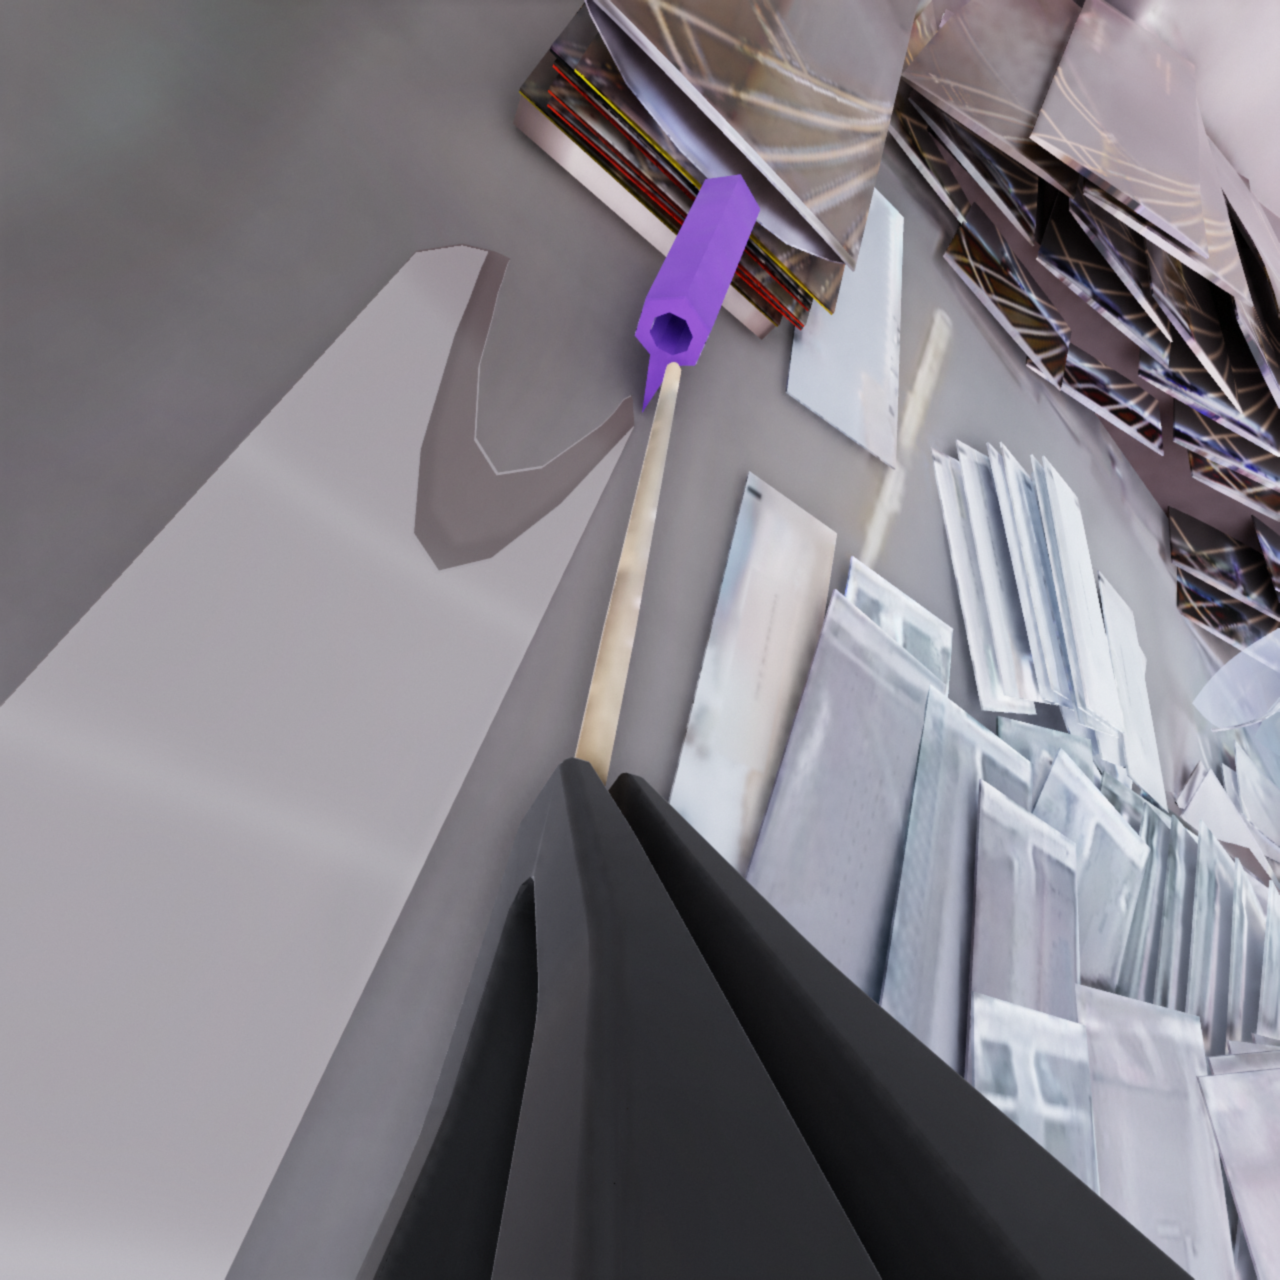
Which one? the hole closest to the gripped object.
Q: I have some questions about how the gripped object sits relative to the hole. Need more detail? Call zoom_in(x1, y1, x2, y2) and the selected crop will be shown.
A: zoom_in(600, 270, 780, 450)
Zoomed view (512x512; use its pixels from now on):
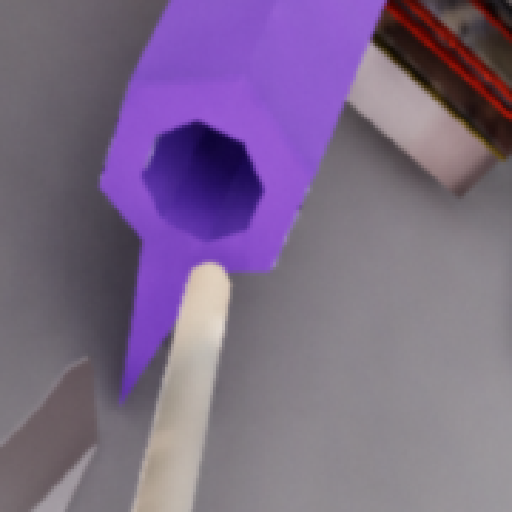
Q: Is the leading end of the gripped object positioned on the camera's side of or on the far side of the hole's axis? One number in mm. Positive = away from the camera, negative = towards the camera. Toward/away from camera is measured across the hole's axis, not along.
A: 3.9
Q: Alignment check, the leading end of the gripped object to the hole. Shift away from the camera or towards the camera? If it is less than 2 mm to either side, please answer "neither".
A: Towards
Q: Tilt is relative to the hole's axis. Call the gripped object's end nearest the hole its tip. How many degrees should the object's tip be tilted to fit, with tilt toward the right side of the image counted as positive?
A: 8°
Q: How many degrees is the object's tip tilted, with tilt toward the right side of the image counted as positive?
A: -8°
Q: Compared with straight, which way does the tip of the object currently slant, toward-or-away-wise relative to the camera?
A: Away from the camera
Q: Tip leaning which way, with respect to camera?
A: Away from the camera.
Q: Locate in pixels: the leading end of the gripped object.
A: (210, 274)
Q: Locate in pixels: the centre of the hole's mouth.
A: (202, 183)
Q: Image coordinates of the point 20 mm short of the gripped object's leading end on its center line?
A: (167, 481)
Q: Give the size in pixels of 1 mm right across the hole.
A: 14.7
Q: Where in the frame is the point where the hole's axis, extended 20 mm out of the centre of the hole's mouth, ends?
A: (112, 382)
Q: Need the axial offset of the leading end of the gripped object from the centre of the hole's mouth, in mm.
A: 2.7 mm
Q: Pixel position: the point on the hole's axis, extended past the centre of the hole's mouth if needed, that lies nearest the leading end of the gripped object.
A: (190, 208)
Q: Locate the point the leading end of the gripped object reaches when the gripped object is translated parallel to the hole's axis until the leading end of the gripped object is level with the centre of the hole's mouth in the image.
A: (221, 249)
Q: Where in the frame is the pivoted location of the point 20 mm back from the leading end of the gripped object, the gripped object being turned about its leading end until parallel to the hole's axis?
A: (124, 474)
